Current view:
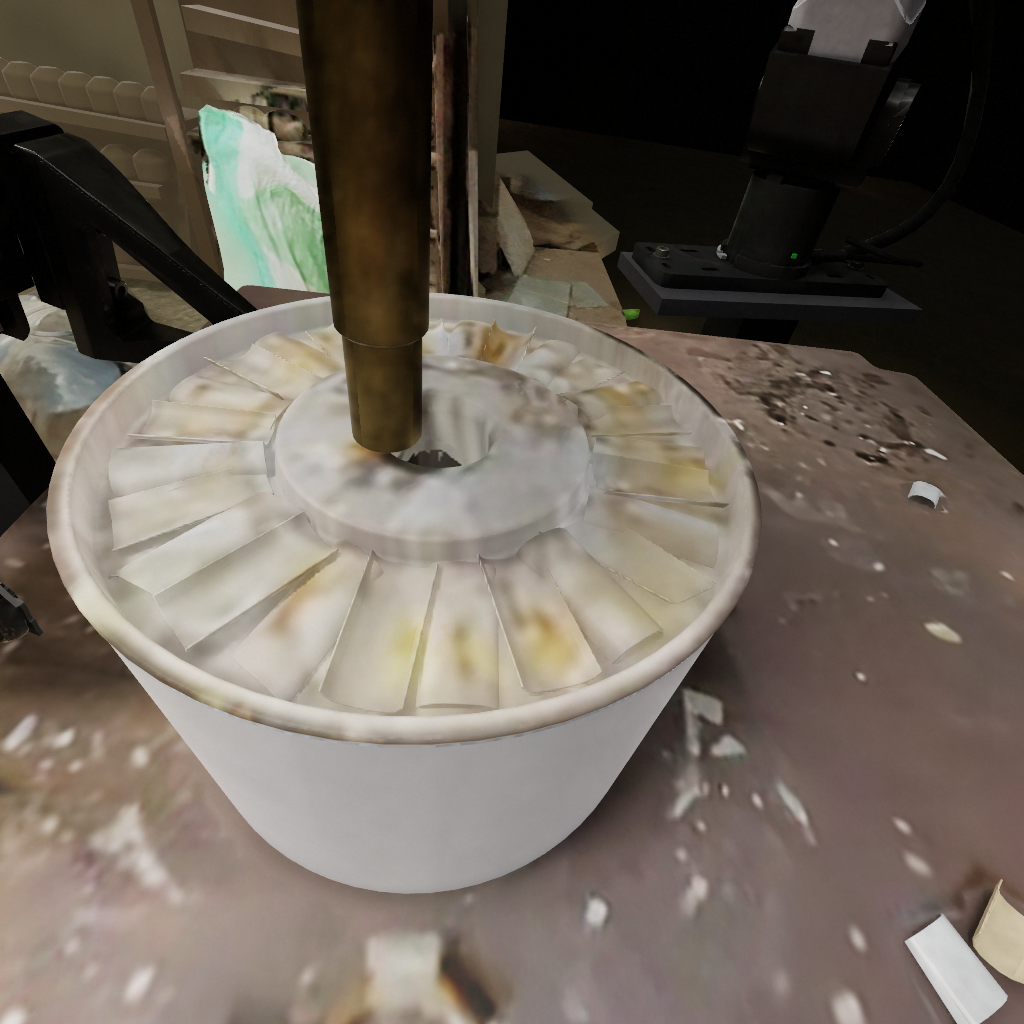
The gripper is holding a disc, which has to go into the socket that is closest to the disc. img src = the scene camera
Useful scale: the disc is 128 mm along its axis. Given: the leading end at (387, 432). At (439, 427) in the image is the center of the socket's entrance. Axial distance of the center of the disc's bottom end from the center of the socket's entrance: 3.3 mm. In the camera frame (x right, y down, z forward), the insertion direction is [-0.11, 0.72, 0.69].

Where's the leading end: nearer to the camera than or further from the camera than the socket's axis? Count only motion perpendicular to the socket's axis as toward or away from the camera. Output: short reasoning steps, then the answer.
Leading end at (387, 432), socket at (439, 427)
Gap along the axis ≈ 3.3 mm
Pushed straight in, it lands at (388, 446)
Its miss has a component of 18.6 px nearer to the camera
Scale that way ≈ 2.92 px/mm
Offset = 18.6 / 2.92 = 6.4 mm
Answer: Nearer
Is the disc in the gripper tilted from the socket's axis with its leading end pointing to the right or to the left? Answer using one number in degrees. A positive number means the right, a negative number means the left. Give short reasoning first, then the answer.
Leading end at (387, 432)
50 mm back along its center line: (371, 114)
If it were straight, that would be at (366, 113)
The difference has a component of 4.6 px to the right
At about 8.08 px/mm, that's 4.6 / 8.08 = 0.6 mm
Its rear end leans asin(0.6 / 50) = 1° that way, so its leading end points to the left
Answer: -1
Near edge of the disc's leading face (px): (386, 453)
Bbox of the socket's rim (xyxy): [377, 395, 498, 466]
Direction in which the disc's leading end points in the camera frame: [-0.12, 0.72, 0.69]
